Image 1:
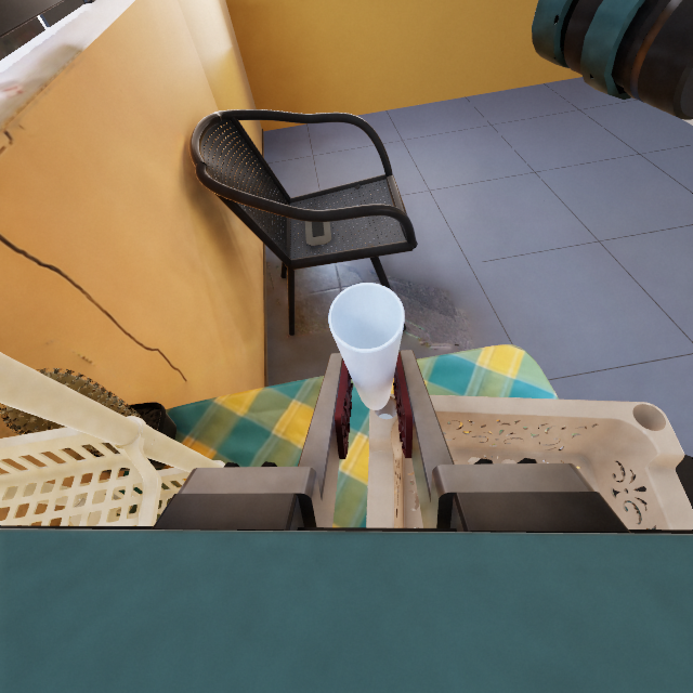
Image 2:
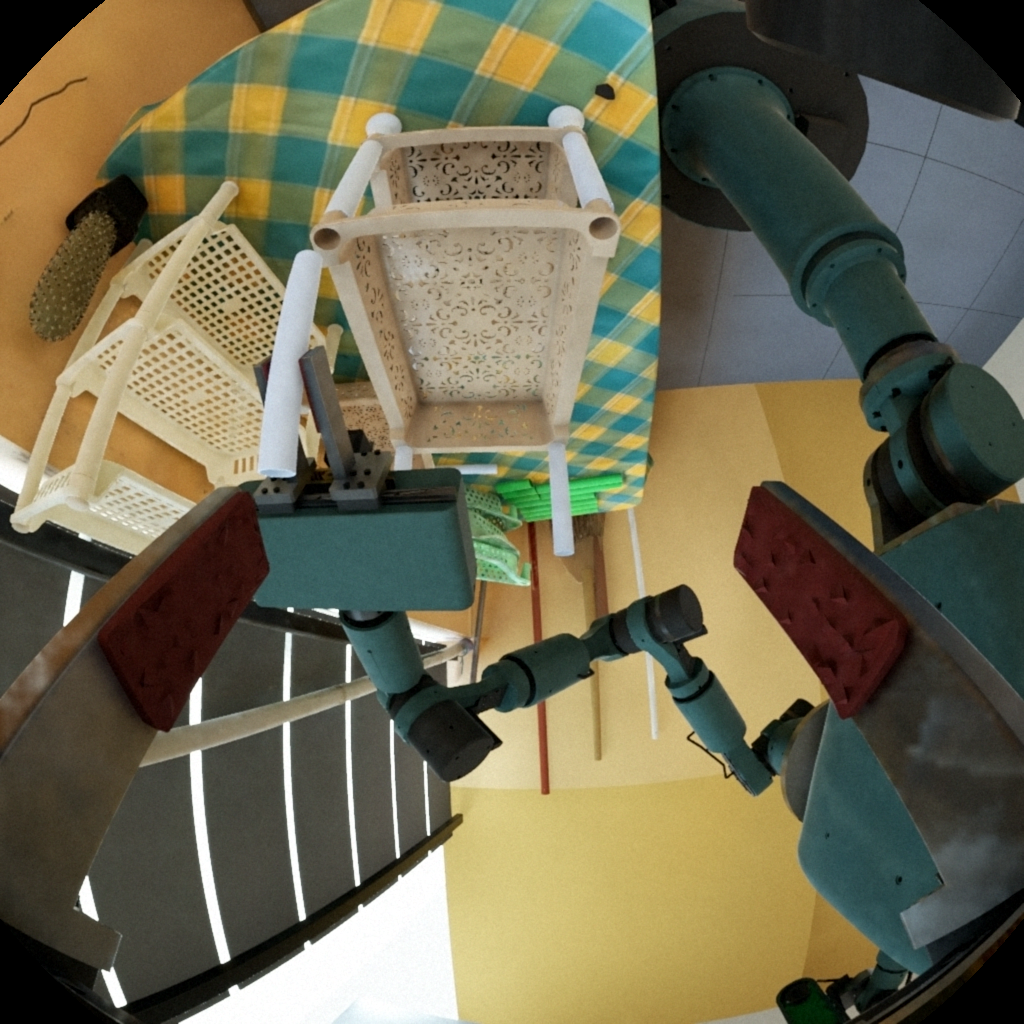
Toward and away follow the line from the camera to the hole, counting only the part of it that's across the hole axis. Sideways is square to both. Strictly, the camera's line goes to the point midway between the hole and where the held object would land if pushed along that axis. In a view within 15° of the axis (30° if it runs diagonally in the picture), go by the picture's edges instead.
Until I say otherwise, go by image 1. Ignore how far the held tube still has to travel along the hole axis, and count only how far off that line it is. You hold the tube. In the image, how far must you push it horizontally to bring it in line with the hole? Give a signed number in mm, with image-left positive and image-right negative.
-7 mm

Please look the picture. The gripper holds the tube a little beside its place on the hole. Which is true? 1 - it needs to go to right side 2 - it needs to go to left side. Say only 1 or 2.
1

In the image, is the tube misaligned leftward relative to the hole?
Yes

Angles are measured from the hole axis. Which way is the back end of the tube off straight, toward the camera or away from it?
Toward the camera, by 14°.

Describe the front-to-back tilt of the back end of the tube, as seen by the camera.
Leaning toward the camera

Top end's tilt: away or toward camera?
toward
